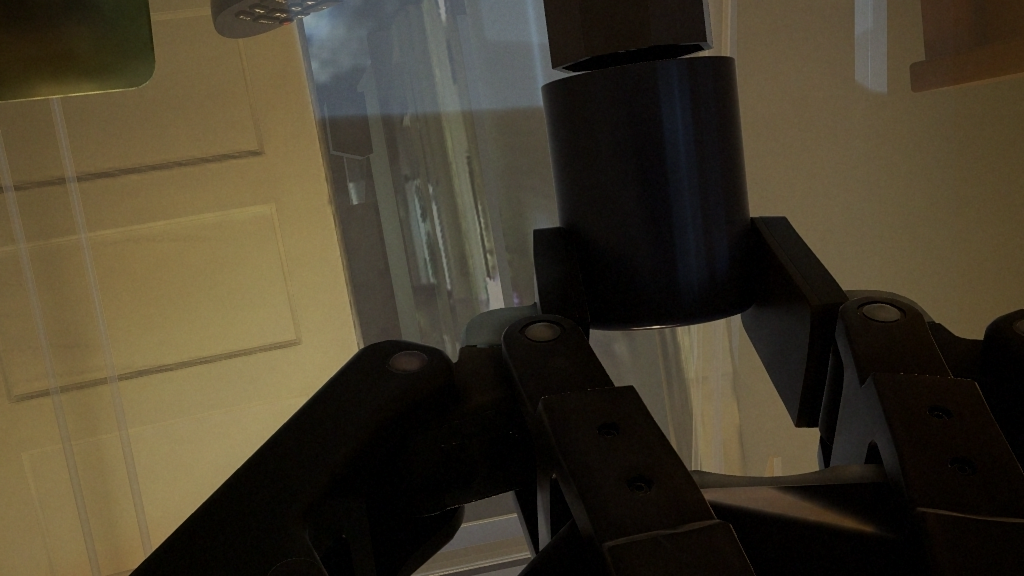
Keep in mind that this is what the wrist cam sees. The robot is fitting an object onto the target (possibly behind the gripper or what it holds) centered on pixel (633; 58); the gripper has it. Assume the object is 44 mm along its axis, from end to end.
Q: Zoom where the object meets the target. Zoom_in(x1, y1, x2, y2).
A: zoom_in(340, 30, 780, 470)
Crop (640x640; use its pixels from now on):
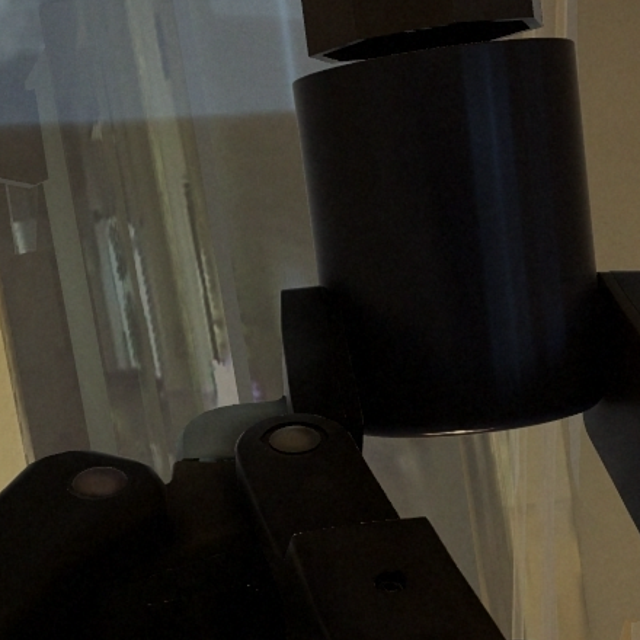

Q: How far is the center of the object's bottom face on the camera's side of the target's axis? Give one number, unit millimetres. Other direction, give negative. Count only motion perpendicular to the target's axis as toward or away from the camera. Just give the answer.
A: -2.0

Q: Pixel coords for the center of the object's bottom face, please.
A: (430, 63)

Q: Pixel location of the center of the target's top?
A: (426, 42)

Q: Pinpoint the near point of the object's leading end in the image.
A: (429, 48)

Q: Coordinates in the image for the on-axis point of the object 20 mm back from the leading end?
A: (449, 225)

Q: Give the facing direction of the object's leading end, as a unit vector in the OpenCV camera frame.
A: [-0.13, -0.99, -0.11]

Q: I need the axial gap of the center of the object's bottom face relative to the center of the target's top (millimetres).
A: 2.5

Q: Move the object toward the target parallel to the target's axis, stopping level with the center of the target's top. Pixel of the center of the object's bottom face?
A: (428, 43)
